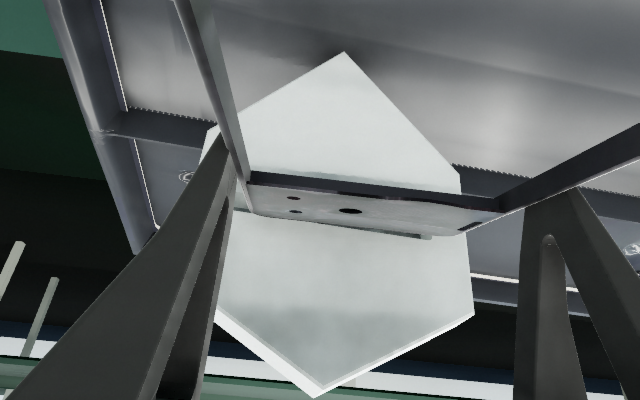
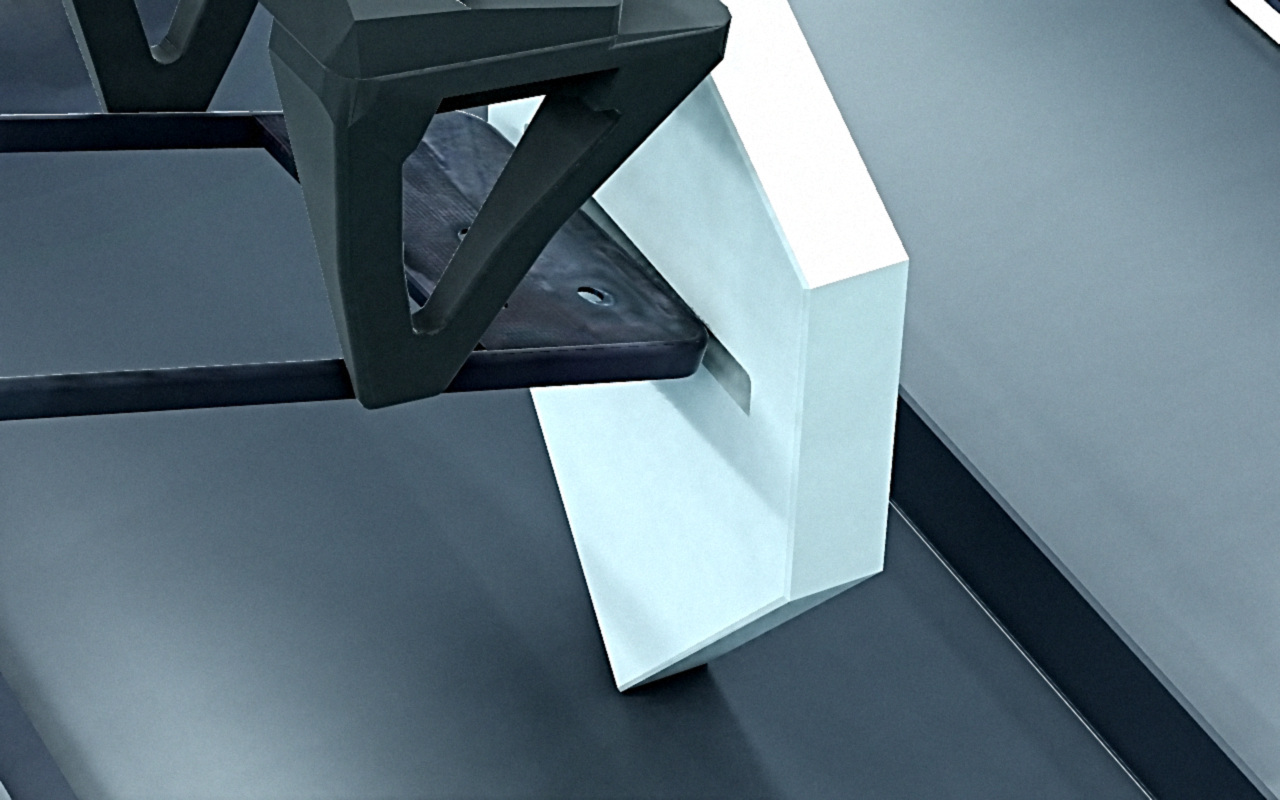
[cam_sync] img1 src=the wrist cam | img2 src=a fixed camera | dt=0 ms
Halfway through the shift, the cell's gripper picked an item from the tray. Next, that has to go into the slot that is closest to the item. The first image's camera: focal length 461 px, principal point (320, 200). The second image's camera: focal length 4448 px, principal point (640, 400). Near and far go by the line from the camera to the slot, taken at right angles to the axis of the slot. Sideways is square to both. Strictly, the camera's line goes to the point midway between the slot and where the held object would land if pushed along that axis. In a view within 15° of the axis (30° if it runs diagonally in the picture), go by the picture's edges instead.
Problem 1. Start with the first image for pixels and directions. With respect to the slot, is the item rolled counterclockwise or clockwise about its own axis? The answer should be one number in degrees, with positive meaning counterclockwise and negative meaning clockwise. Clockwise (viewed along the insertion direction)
+1
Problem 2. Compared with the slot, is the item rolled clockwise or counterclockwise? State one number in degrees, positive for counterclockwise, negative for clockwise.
+1
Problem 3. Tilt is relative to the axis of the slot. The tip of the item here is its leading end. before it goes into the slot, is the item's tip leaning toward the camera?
no
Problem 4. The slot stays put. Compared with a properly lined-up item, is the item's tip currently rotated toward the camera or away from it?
The tip is rotated 19° away from the camera.
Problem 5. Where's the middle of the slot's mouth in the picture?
(334, 216)
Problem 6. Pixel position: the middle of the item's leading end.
(353, 219)
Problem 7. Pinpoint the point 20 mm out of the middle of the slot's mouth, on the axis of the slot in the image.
(346, 189)
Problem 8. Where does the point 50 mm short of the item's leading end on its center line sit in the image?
(380, 185)
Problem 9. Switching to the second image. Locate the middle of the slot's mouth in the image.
(633, 263)
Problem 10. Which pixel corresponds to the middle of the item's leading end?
(593, 236)
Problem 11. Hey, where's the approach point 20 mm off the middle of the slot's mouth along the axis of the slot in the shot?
(525, 295)
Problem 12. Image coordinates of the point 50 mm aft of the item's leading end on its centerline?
(344, 245)
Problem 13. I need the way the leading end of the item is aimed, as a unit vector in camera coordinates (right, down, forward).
[0.79, -0.05, 0.62]
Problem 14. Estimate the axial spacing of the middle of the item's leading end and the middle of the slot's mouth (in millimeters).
4 mm
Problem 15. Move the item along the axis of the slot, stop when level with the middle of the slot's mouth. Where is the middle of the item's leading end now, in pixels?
(614, 230)
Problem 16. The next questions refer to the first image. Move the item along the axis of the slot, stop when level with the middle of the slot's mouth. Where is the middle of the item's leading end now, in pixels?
(351, 224)
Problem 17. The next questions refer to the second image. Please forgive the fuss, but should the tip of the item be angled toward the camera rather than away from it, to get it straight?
Yes
